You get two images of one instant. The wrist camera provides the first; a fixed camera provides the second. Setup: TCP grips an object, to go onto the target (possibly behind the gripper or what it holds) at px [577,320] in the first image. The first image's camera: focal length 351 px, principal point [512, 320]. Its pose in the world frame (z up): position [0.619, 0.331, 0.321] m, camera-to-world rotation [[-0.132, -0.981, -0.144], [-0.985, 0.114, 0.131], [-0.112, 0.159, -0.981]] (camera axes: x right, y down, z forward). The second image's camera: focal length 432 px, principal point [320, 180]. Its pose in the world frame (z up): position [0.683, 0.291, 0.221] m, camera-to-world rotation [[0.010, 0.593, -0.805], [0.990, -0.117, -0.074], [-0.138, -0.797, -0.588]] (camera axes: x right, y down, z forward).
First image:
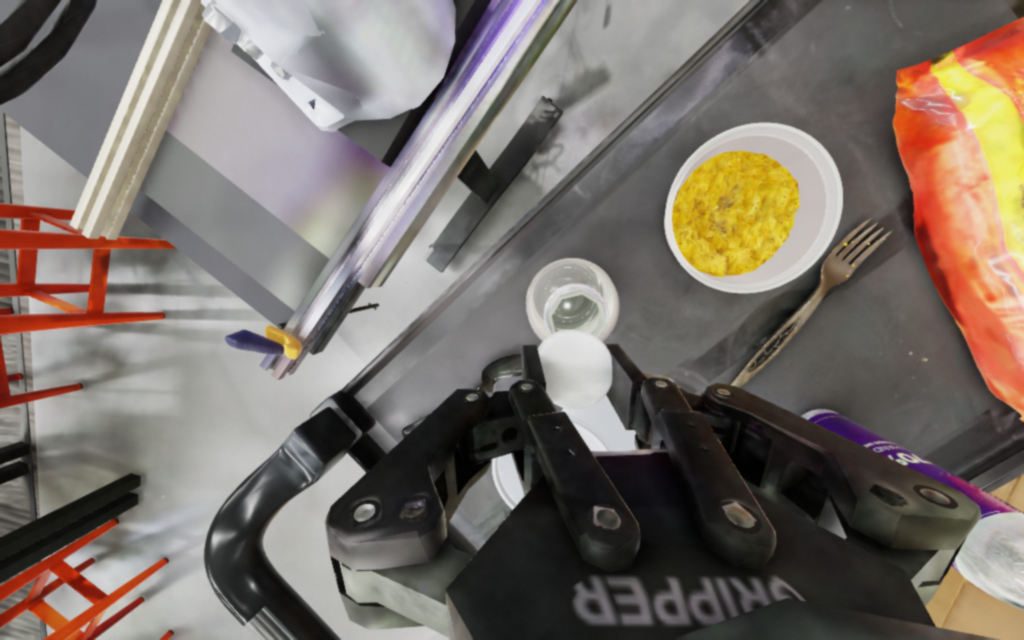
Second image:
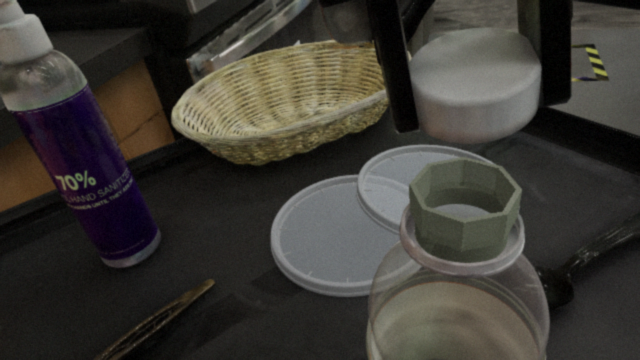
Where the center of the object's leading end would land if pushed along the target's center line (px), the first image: [568, 357]
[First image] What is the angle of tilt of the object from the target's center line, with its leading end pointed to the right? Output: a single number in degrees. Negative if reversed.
-7
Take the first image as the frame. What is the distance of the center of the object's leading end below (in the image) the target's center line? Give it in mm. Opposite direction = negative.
19
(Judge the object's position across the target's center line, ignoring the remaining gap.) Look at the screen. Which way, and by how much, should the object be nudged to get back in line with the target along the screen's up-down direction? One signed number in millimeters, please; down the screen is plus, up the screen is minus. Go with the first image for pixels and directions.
-19 mm
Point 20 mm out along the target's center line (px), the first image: [580, 327]
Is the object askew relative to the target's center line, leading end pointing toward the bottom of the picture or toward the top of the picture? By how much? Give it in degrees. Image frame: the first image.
Down, 11 degrees
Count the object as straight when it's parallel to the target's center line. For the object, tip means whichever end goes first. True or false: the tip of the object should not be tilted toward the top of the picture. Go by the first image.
False
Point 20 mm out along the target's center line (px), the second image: [468, 122]
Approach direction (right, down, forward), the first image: [0.11, -0.16, 0.98]
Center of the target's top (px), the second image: [463, 186]
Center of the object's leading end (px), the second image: [472, 102]
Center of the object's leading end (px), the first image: [569, 366]
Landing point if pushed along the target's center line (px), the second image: [468, 147]
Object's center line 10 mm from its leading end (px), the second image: [471, 73]
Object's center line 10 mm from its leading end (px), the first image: [573, 368]
